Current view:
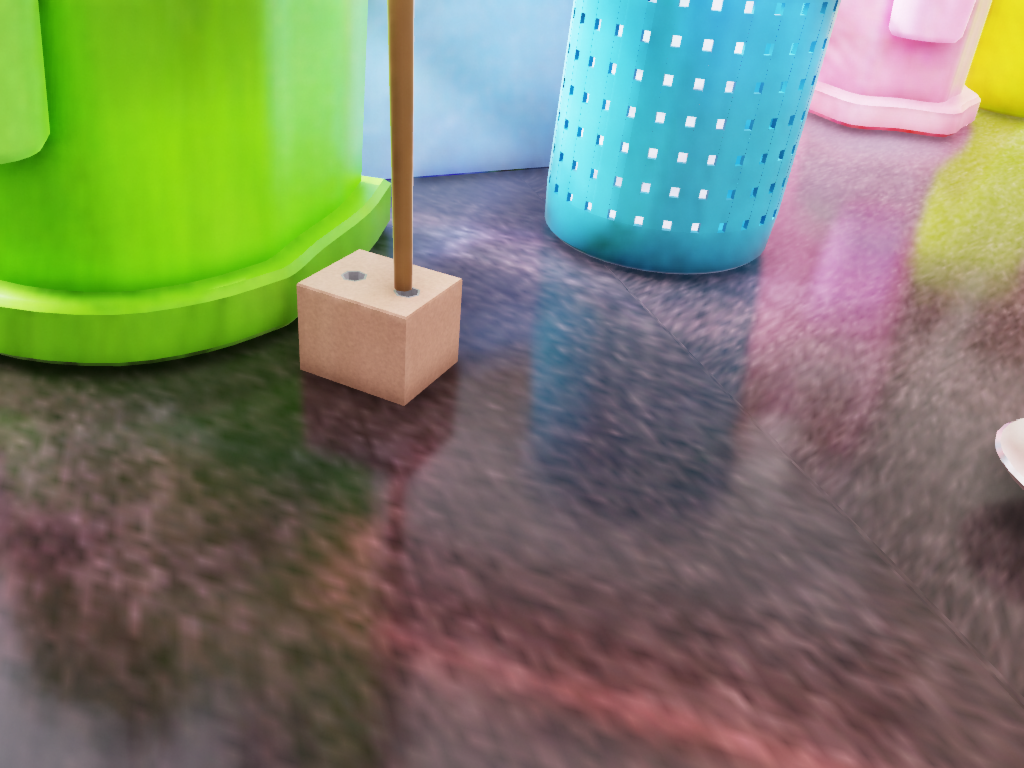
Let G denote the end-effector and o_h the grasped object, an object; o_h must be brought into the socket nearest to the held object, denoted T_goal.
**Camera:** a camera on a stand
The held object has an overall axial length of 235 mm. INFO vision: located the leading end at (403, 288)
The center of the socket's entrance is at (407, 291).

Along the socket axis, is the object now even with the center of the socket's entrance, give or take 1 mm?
yes
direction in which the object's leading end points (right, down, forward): [-0.05, 0.89, 0.46]
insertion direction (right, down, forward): [-0.08, 0.85, 0.51]
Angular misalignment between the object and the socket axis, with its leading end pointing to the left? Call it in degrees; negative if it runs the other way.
-1.6
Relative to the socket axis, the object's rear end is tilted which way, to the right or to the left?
left
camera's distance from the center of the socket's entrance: 22.6 cm
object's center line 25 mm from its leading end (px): (402, 187)
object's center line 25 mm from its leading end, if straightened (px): (405, 189)
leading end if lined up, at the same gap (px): (407, 290)
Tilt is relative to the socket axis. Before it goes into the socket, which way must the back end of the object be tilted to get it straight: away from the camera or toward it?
The back end must be tilted 3.6° toward the camera.
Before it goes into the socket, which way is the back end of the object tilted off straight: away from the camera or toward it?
The back end is tilted 3.6° away from the camera.
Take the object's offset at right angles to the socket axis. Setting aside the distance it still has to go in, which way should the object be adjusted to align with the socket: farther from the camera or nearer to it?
Nearer
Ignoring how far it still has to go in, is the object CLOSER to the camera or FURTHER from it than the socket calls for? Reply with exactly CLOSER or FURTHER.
FURTHER
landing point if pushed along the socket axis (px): (403, 289)
